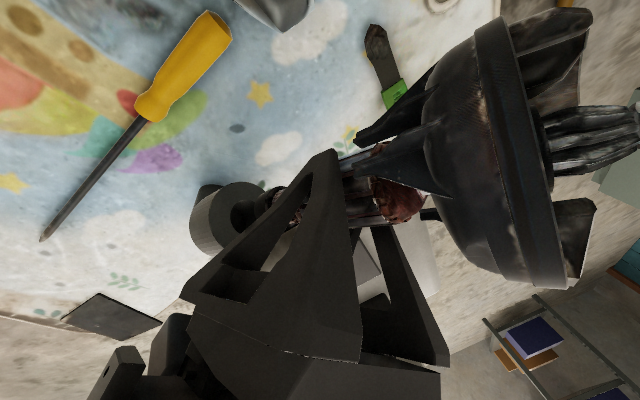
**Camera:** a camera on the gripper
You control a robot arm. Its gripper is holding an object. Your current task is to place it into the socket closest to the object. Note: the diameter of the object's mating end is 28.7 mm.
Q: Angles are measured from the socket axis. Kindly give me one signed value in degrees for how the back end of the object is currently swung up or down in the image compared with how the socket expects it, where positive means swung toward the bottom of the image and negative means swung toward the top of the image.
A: +3°
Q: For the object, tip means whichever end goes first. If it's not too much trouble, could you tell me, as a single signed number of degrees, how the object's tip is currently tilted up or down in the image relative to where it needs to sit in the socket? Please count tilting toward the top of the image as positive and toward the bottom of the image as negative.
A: +3°
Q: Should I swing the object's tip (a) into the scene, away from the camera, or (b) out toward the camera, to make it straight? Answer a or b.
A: b
